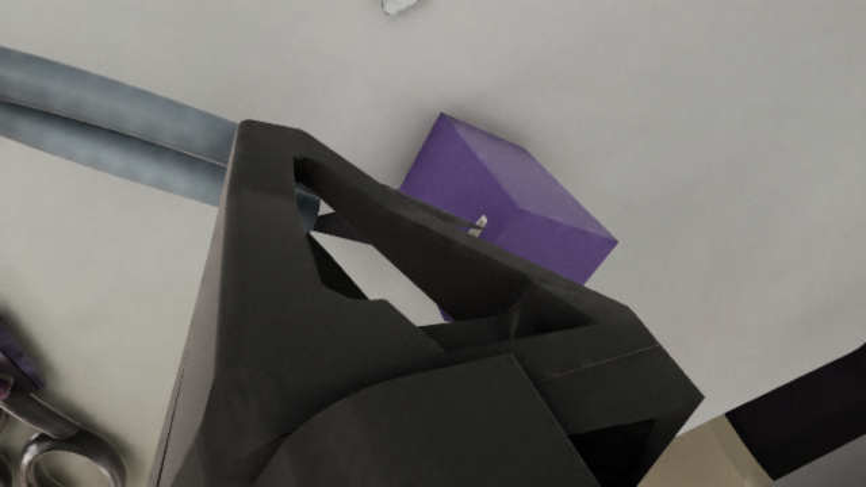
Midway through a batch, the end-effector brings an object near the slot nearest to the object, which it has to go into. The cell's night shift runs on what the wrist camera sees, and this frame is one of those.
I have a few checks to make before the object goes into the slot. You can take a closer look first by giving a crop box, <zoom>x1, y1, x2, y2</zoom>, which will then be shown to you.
<zoom>410, 160, 570, 320</zoom>
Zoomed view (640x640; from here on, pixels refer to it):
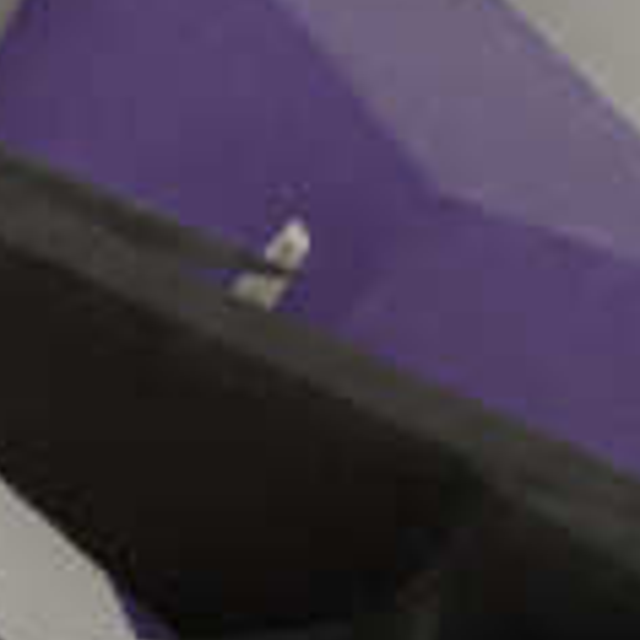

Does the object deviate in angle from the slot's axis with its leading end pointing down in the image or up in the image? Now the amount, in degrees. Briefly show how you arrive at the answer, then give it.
Leading end at (247, 349)
10 mm back along its center line: (120, 308)
If it were straight, that would be at (126, 318)
The difference has a component of 8.4 px up in the image
At about 15.42 px/mm, that's 8.4 / 15.42 = 0.5 mm
Its back end leans asin(0.5 / 10) = 3° that way, so its leading end points down in the image
Answer: Down, 3 degrees

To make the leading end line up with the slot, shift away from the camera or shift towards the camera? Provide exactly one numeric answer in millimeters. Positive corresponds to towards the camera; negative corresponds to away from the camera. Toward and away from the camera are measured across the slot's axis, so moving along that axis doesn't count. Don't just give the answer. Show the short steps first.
Leading end at (247, 349), slot at (229, 335)
Gap along the axis ≈ 5.9 mm
Pushed straight in, it lands at (314, 367)
Its miss has a component of 90.5 px towards the camera
Scale that way ≈ 8.62 px/mm
Offset = 90.5 / 8.62 = 10.5 mm
Answer: -10.5

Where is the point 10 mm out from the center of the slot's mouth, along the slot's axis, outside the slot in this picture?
(117, 306)
